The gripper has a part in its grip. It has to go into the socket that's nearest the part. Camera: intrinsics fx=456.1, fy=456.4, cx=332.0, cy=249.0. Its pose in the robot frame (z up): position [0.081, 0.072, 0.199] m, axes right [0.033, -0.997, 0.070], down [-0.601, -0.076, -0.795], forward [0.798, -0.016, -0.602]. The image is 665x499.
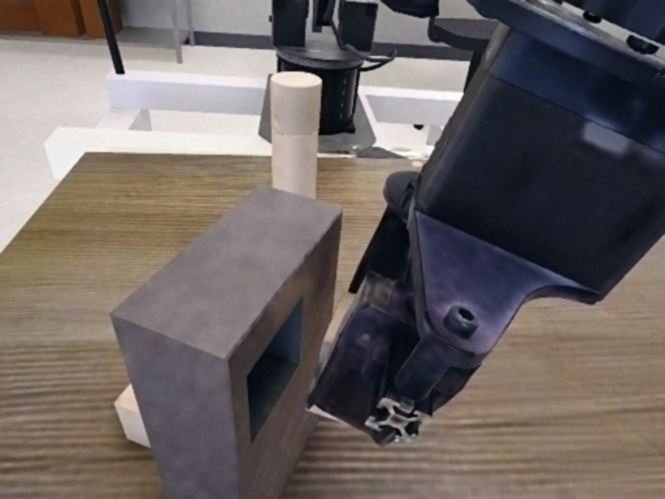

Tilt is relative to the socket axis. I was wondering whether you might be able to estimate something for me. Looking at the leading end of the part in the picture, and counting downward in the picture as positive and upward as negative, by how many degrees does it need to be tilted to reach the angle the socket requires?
-2°

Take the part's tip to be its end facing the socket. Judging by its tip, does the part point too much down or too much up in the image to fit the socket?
down

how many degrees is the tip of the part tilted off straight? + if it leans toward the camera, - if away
+9°

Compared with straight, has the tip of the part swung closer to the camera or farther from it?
closer

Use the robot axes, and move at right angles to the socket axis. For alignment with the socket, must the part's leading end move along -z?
No

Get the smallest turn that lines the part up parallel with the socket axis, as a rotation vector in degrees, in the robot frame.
[-5, 2, -7]

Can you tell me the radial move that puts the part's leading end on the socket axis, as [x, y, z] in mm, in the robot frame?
[-15.5, 5.7, 3.3]

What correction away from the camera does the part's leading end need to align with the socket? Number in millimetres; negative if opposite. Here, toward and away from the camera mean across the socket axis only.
-12.6

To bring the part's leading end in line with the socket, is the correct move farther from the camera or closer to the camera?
Closer

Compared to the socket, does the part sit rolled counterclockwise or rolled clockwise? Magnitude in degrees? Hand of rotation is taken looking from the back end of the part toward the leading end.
Clockwise, 11°

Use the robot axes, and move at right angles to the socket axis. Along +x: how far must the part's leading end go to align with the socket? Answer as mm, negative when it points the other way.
-15.5
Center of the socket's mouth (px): (277, 368)
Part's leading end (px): (325, 346)
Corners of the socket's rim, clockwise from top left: (302, 295), (299, 363), (251, 445), (246, 376)
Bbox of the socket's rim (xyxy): [246, 295, 302, 445]
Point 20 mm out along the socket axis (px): (340, 393)
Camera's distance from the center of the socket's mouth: 14.0 cm
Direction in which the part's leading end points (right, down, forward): [-0.95, -0.29, 0.11]

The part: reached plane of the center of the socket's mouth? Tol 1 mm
No
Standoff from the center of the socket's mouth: 8.5 mm
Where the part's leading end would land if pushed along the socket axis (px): (301, 338)
